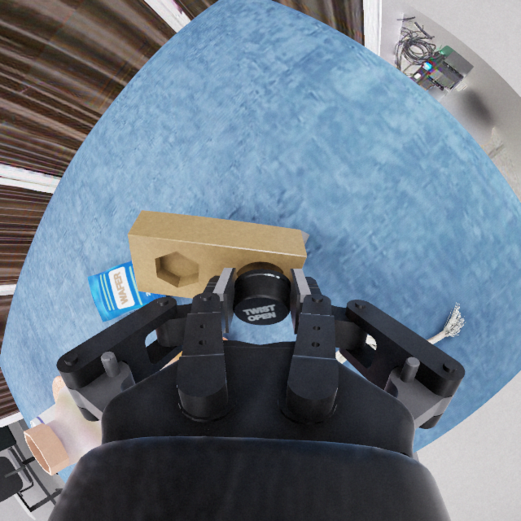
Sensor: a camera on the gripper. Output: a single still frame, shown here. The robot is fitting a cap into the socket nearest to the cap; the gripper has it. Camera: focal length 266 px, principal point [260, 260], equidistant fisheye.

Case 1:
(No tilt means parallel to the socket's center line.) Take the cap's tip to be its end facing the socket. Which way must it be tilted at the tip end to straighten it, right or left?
left
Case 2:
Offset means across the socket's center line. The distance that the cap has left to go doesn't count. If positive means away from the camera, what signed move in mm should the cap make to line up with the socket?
+13.7 mm
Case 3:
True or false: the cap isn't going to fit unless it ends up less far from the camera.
False
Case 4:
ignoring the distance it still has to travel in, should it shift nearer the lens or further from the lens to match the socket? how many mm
further from the lens, 13.7 mm
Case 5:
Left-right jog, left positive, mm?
1.5 mm
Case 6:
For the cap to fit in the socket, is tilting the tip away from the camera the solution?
Yes
